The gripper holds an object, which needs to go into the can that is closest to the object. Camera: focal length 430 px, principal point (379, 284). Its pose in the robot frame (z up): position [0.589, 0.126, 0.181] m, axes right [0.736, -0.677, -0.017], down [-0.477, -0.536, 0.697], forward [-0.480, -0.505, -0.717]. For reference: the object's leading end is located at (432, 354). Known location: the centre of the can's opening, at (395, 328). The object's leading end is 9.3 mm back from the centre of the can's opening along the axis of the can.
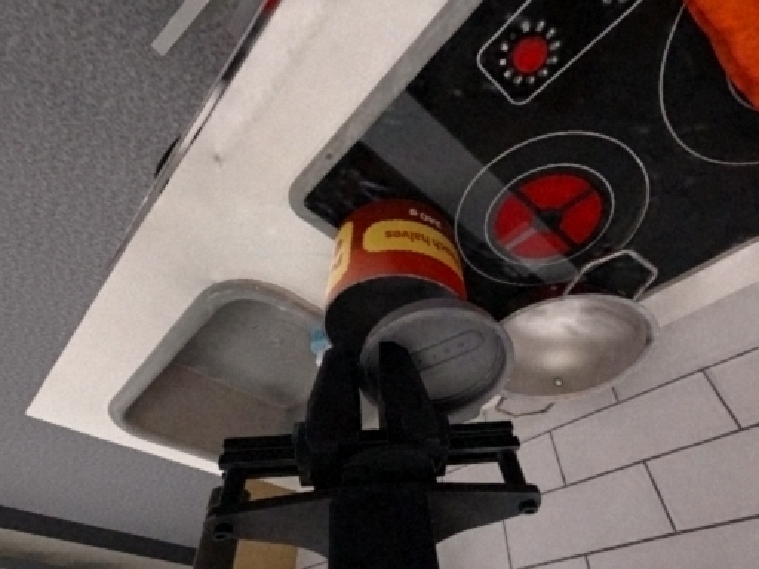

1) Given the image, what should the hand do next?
Swing the object's rear end 6 degrees left and 9 degrees to the far side, pivoting on its leading end. Shift the object 15.1 mm left and 7.6 mm to the near side. Then slide it straight in.
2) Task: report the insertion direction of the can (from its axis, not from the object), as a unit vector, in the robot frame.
[0.00, 0.00, -1.00]
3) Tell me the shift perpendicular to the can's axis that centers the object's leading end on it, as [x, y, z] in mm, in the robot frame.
[-7.4, 15.2, 0.0]
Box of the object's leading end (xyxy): [360, 296, 502, 402]
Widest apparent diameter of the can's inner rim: 144 px
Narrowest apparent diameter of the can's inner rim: 93 px
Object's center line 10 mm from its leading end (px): (436, 371)
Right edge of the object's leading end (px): (502, 346)
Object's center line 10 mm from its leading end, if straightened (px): (433, 373)
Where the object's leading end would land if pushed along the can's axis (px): (430, 337)
